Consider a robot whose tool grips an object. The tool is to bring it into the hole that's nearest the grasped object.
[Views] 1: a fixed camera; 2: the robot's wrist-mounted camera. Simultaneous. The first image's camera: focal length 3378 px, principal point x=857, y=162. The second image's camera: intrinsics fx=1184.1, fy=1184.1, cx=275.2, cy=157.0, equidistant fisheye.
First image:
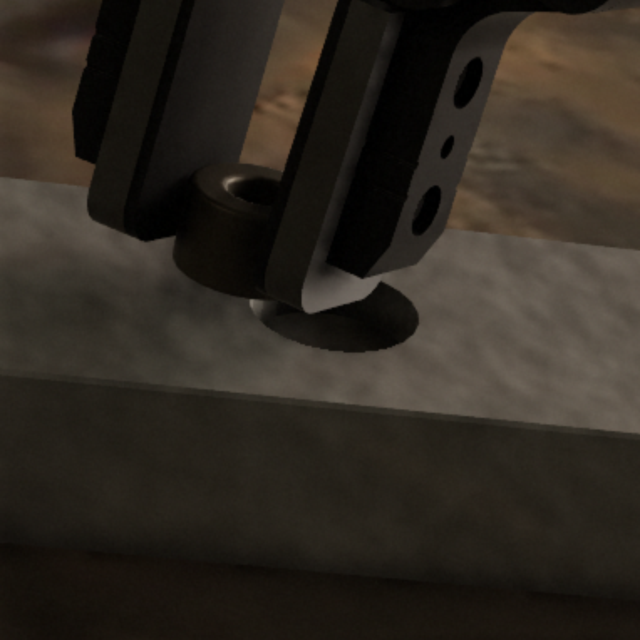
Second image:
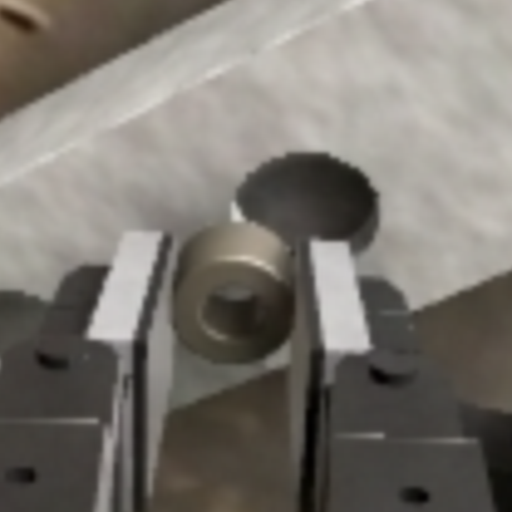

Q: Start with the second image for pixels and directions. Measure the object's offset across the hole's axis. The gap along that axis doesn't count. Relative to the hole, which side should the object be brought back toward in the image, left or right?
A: Right
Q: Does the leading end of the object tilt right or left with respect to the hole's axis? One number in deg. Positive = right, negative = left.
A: -1.1
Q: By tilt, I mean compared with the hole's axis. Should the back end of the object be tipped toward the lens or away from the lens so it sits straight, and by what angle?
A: Away from the lens, 6.4°
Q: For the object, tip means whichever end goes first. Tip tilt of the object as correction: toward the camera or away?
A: As correction, the tip should be tilted 6.4° toward the camera.
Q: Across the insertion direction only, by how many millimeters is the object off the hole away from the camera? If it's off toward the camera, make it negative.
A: +7 mm
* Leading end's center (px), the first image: x=241, y=270
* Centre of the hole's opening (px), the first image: x=334, y=309
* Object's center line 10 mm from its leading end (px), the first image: x=259, y=195
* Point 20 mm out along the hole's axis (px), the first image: x=359, y=163
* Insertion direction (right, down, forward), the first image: [-0.21, 0.89, 0.42]
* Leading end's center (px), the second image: x=235, y=273
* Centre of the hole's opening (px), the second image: x=306, y=215
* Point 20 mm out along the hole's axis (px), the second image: x=305, y=304
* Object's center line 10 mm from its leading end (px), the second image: x=232, y=311
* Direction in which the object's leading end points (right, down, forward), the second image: [0.00, -0.41, 0.91]
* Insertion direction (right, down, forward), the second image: [0.02, -0.51, 0.86]
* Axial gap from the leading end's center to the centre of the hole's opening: 4 mm
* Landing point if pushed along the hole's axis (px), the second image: x=236, y=254
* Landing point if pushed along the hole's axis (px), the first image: x=236, y=302
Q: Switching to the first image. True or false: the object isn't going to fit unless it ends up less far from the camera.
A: False
